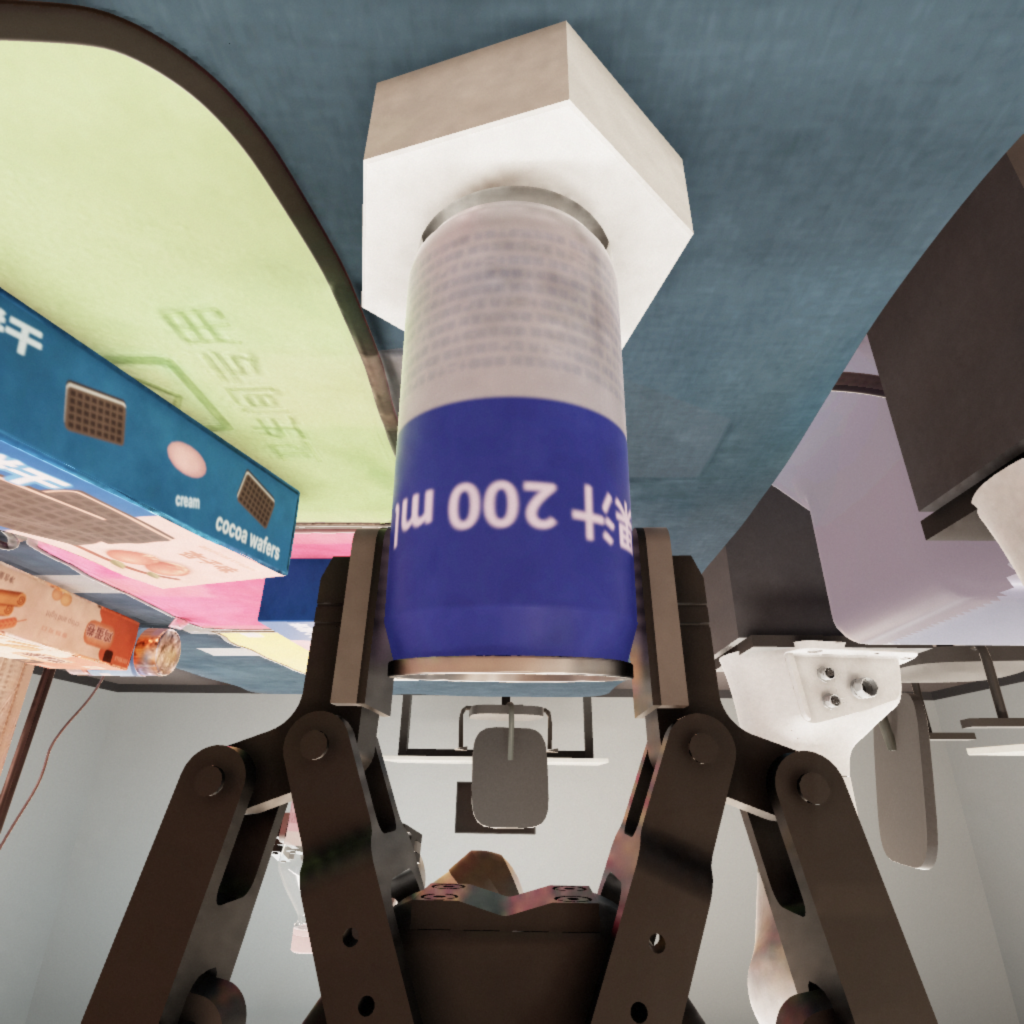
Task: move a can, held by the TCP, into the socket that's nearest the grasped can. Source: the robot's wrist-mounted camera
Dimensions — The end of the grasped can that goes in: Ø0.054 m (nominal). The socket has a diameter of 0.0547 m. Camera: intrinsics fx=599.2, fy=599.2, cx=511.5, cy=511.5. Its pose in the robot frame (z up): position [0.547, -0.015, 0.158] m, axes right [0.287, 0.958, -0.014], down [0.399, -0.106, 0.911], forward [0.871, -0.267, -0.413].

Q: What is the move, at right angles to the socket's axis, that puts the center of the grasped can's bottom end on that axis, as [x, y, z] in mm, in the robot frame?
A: [7.2, -1.7, 0.0]
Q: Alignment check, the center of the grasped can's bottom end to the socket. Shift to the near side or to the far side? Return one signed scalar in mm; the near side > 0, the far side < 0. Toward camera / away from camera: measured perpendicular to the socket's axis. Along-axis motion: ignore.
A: -7
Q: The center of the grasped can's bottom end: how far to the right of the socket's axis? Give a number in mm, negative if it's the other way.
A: 0
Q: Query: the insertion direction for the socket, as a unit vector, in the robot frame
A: [0.00, 0.00, -1.00]
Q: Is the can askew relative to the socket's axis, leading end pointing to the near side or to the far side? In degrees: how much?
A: 7 deg to the near side
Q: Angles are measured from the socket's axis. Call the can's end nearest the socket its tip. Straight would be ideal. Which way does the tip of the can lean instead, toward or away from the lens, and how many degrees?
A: Toward the lens, 7°
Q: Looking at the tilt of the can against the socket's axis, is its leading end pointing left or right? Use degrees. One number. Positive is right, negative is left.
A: 0
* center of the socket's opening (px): (514, 274)
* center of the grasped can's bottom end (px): (513, 269)
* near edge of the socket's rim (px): (516, 185)
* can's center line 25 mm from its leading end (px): (512, 352)
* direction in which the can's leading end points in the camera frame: [0.01, -0.95, 0.30]
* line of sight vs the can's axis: 51 deg
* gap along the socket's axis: 6 mm
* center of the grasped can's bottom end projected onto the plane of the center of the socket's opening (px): (513, 253)
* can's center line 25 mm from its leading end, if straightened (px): (511, 344)
